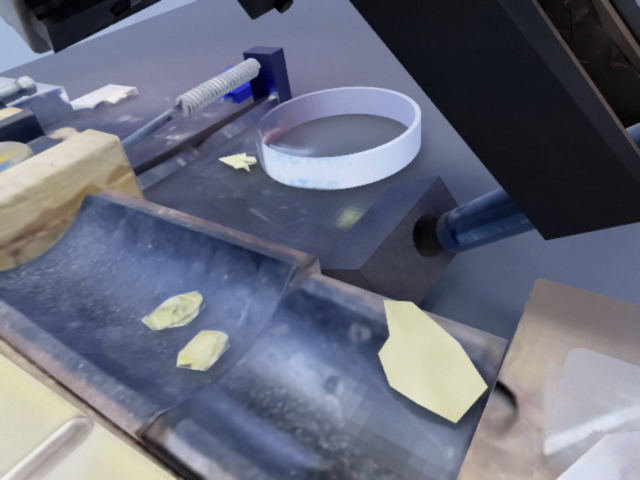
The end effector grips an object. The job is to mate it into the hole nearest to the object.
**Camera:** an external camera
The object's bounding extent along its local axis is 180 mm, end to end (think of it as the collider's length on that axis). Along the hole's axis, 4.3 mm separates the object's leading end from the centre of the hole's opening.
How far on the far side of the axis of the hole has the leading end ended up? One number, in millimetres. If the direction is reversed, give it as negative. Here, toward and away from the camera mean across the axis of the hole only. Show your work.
Leading end at (454,232), hole at (429,236)
Gap along the axis ≈ 4.3 mm
Pushed straight in, it lands at (444,233)
Its miss has a component of 15.3 px away from the camera
Scale that way ≈ 2.17 px/mm
Offset = 15.3 / 2.17 = 7.1 mm
So: 7.1
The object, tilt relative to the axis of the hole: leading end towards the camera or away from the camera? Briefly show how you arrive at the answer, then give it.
Leading end at (454,232)
20 mm back along its center line: (494,216)
If it were straight, that would be at (506,228)
The difference has a component of 8.2 px towards the camera
At about 2.25 px/mm, that's 8.2 / 2.25 = 3.6 mm
Its back end leans asin(3.6 / 20) = 10° that way, so its leading end points away from the camera
So: Away
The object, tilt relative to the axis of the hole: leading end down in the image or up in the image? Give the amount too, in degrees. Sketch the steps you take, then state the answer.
Leading end at (454,232)
20 mm back along its center line: (494,216)
If it were straight, that would be at (506,228)
The difference has a component of 12.2 px up in the image
At about 3.42 px/mm, that's 12.2 / 3.42 = 3.6 mm
Its back end leans asin(3.6 / 20) = 10° that way, so its leading end points down in the image
So: 10° down
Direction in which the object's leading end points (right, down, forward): [-0.32, 0.21, 0.92]
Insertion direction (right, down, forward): [-0.51, 0.05, 0.86]
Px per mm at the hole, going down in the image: 3.0
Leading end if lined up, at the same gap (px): (438,235)
